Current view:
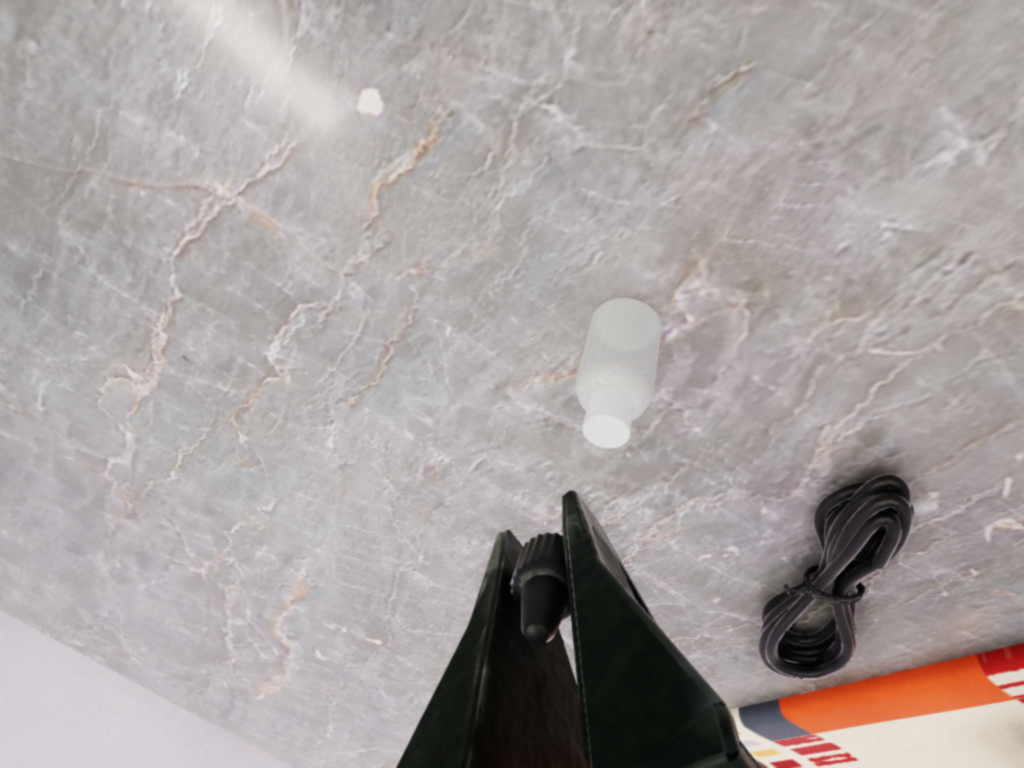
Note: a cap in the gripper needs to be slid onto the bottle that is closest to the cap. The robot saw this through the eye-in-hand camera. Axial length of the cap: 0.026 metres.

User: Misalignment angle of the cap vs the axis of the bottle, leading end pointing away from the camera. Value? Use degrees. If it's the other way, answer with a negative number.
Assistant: +25.0
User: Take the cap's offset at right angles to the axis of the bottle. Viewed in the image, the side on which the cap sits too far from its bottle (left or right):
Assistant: Left
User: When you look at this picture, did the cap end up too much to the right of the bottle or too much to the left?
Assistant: left
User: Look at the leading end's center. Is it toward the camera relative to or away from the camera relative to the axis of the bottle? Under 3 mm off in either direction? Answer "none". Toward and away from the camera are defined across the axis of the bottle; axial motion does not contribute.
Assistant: Away
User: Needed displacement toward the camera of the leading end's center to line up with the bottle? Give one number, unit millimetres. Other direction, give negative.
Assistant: +8
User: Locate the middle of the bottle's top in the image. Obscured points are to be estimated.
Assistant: (606, 431)
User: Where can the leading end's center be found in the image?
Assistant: (552, 563)
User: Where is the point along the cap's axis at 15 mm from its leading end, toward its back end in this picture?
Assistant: (544, 602)
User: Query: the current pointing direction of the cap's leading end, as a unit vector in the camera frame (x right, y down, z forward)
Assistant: [0.17, -0.30, 0.94]
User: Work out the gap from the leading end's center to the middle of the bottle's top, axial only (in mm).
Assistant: 35
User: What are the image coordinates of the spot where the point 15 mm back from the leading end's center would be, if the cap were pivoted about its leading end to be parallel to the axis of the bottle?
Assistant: (539, 624)
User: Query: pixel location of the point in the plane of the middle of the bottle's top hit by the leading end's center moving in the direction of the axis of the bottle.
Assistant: (578, 447)
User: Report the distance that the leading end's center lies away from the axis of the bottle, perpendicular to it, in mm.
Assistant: 10
